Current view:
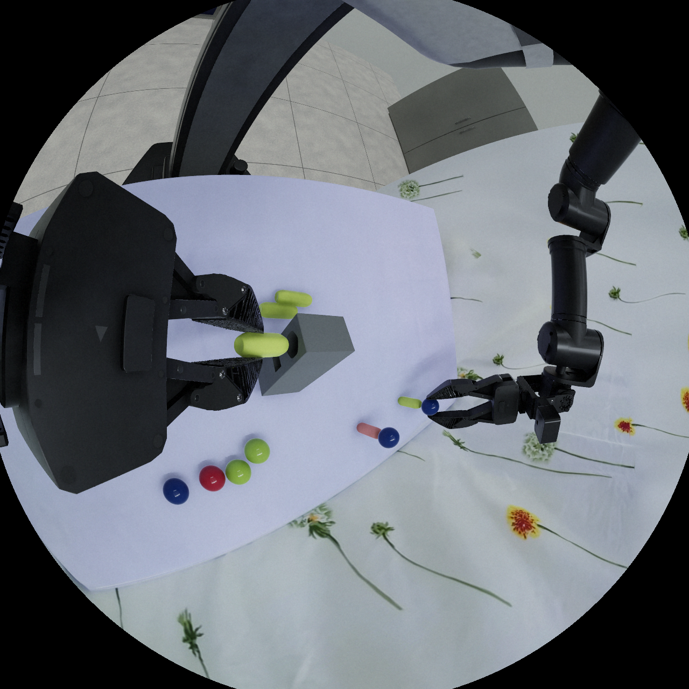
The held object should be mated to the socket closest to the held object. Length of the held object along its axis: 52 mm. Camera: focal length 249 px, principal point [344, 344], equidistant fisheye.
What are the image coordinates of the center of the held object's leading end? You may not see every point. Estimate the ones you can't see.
[283, 344]

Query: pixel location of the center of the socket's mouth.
[291, 344]

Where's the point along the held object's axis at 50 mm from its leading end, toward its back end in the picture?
[241, 345]

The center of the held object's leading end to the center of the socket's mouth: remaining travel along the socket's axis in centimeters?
0.85 cm

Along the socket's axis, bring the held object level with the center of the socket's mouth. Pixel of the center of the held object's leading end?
[291, 344]

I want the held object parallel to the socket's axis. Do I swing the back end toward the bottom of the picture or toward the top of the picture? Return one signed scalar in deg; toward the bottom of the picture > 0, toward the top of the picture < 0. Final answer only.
0

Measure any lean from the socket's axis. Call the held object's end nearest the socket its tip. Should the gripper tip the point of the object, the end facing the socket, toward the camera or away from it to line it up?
Toward the camera

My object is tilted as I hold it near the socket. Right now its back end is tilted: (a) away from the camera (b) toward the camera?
b
